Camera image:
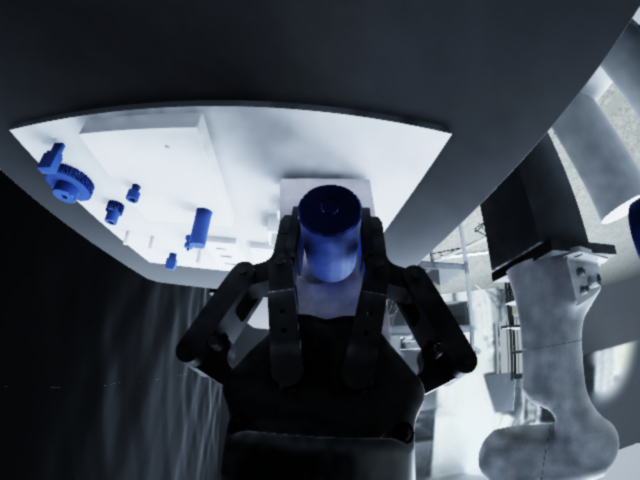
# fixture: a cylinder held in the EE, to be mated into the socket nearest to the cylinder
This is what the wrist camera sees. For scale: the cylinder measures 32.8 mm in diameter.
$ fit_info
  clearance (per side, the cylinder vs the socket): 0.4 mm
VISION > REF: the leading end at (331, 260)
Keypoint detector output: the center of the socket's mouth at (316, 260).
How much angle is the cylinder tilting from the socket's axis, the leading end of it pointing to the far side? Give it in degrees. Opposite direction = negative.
-5
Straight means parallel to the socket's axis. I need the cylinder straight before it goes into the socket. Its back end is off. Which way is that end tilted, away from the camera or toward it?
Away from the camera.
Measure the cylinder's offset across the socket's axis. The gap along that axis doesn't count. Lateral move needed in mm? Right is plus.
-10.0 mm
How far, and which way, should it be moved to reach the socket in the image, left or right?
10.0 mm left
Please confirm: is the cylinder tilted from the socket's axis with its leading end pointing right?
yes
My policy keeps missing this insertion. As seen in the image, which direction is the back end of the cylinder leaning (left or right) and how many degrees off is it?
Left, 10 degrees
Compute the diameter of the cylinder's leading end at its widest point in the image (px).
48 px
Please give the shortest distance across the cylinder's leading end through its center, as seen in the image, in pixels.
43 px
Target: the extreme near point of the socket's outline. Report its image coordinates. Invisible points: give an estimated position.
(308, 282)
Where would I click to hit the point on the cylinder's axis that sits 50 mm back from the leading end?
(330, 219)
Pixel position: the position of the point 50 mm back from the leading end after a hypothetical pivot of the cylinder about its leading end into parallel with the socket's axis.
(344, 229)
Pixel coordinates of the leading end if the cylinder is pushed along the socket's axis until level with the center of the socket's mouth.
(330, 262)
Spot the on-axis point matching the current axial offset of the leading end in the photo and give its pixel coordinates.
(316, 257)
